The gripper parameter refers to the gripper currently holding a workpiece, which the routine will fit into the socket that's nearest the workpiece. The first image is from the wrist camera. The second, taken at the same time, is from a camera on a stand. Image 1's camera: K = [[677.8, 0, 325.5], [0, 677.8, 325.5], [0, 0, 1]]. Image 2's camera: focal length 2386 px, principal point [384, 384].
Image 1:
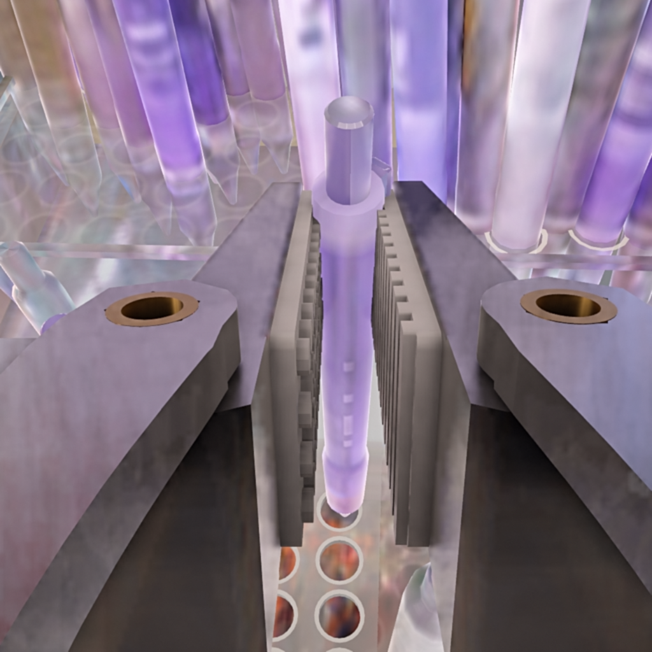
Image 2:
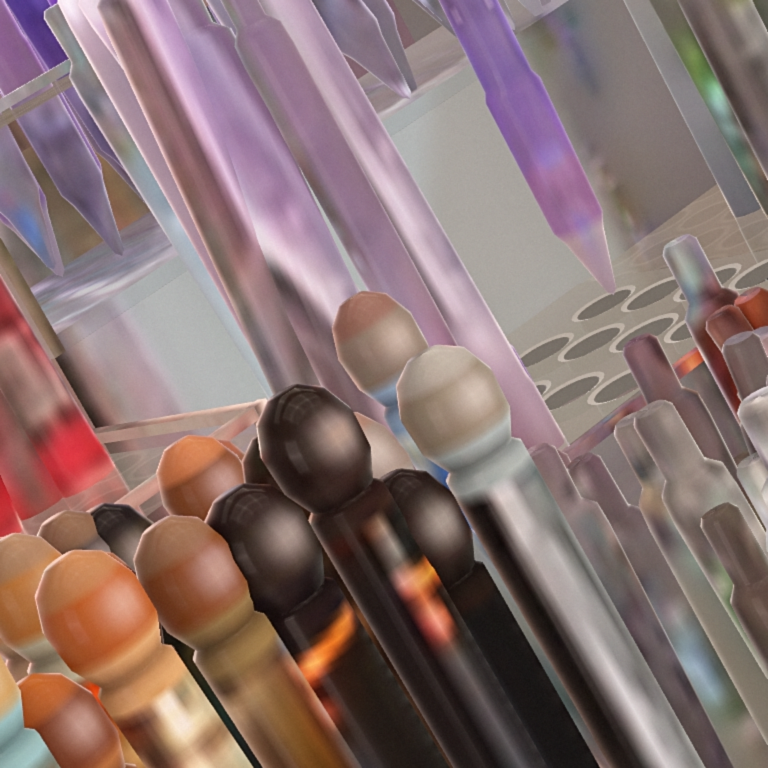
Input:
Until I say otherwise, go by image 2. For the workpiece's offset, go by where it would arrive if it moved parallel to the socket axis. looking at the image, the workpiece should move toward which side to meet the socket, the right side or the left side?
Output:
the left side
